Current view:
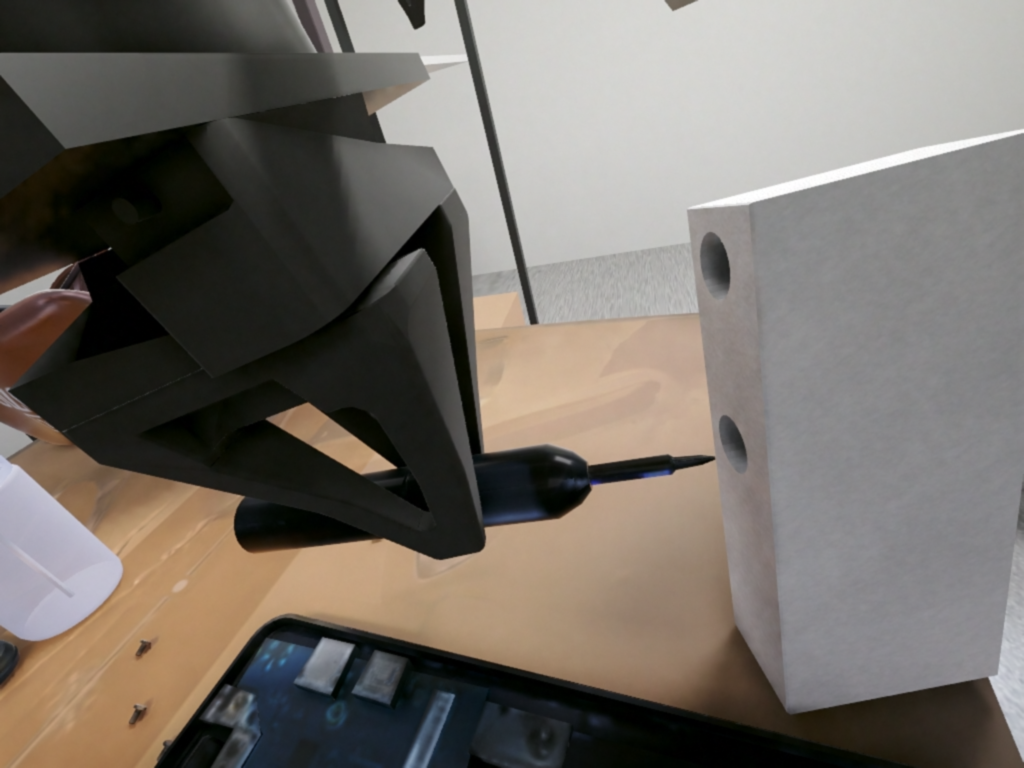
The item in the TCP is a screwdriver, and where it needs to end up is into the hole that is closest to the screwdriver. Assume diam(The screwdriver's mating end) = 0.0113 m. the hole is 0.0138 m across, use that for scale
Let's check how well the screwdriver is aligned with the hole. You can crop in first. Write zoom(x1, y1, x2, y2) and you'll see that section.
zoom(550, 320, 790, 560)
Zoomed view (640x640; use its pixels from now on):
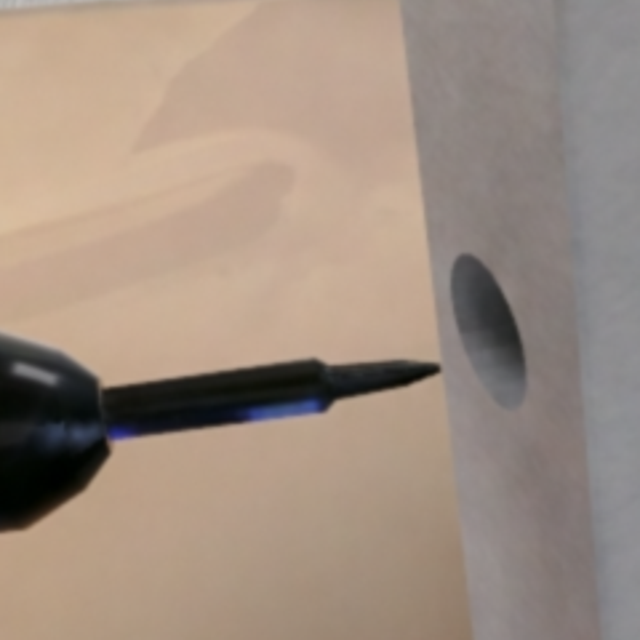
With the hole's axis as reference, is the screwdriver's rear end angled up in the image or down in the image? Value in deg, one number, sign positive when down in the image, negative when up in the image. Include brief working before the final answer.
Leading end at (440, 367)
30 mm back along its center line: (97, 415)
If it were straight, that would be at (100, 444)
The difference has a component of 28.8 px up in the image
At about 11.39 px/mm, that's 28.8 / 11.39 = 2.5 mm
Its rear end leans asin(2.5 / 30) = 5° that way, so its leading end points down in the image
Answer: -5
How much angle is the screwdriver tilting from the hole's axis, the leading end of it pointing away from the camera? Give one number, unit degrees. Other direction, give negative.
-10
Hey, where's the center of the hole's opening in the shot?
(486, 331)
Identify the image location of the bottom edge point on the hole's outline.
(513, 410)
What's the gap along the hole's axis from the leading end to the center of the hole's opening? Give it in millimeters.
4.4 mm
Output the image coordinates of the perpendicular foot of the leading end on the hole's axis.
(436, 342)
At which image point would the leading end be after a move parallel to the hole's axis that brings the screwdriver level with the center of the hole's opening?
(490, 356)
